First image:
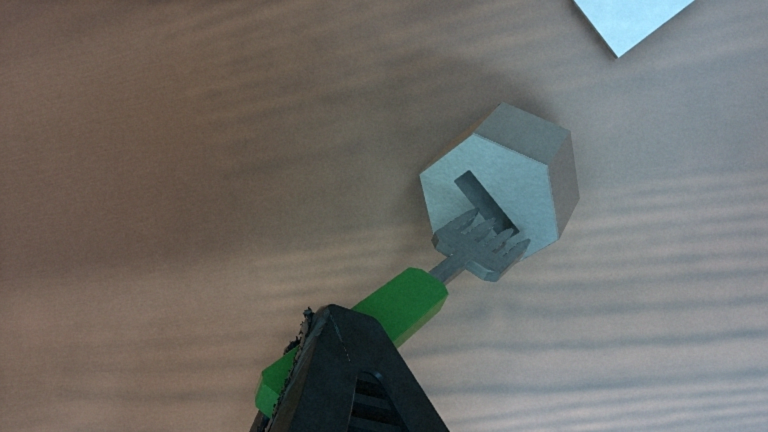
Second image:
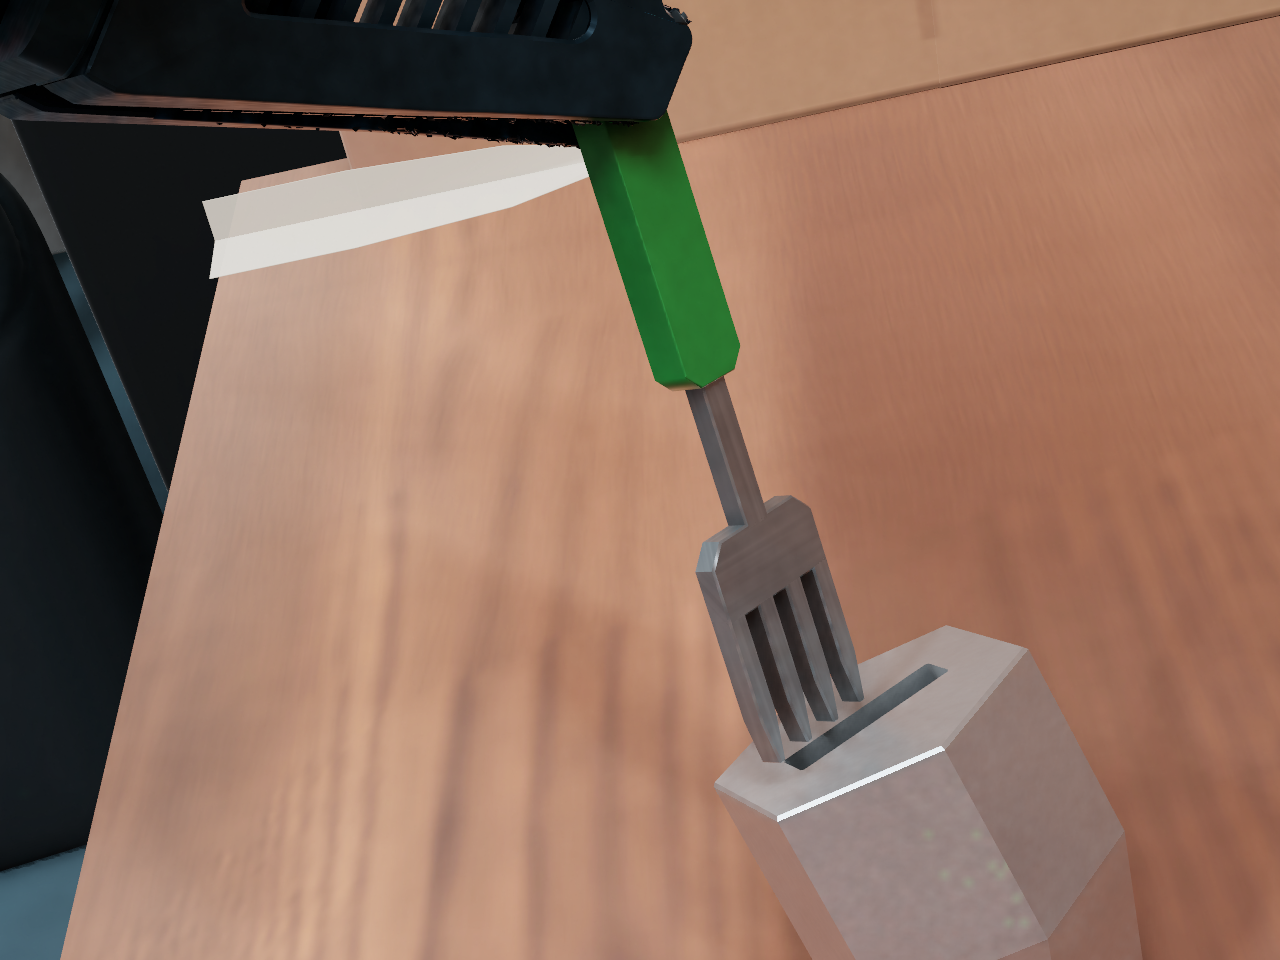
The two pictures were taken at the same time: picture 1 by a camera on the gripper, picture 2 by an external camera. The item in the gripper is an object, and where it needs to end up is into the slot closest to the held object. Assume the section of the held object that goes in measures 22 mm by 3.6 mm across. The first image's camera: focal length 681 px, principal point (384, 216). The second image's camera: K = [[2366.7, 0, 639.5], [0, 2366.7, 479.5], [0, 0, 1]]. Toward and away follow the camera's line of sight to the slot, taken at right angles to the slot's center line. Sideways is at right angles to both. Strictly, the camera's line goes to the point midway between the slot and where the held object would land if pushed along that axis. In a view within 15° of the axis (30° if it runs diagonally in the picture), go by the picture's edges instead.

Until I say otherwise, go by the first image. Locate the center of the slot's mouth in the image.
(486, 206)
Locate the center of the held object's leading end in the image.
(501, 227)
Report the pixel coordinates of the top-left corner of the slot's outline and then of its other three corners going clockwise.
(453, 180), (469, 169), (520, 232), (503, 242)
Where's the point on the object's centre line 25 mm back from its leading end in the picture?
(470, 252)
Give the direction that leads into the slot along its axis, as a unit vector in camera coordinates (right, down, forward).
[0.43, -0.44, 0.79]
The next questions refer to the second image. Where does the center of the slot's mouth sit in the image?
(865, 715)
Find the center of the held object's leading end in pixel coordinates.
(814, 730)
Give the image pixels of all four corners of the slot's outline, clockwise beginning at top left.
(782, 761), (927, 662), (949, 670), (802, 771)
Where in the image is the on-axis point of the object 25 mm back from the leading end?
(762, 565)
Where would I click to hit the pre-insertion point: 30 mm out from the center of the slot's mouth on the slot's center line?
(766, 534)
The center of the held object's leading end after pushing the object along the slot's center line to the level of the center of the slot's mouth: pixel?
(824, 747)
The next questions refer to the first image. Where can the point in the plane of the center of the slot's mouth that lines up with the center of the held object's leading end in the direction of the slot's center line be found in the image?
(504, 223)
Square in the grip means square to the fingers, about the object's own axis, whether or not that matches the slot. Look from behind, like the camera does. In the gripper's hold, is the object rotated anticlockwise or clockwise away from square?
It's rotated anticlockwise by 20.3 degrees.
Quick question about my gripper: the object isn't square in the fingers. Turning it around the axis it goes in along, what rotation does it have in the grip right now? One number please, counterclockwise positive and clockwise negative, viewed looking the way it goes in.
20.3°
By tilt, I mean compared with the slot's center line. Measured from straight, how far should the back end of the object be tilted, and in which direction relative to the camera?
7.2°, away from the camera
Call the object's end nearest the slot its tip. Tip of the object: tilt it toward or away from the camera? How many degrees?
Toward, 7.2°
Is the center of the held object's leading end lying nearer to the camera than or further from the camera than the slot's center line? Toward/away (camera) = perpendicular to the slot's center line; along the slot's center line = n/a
further
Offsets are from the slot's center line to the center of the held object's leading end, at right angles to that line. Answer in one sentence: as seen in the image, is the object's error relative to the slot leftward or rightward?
Its error is rightward.
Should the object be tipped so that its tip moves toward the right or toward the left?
Its tip should move toward the left.
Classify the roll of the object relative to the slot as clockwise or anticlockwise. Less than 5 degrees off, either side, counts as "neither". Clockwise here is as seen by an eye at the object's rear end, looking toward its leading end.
anticlockwise
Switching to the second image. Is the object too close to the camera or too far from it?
Too close
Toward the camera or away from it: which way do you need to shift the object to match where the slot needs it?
Away
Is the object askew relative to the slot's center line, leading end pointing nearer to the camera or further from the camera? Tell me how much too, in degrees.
1.2 degrees further
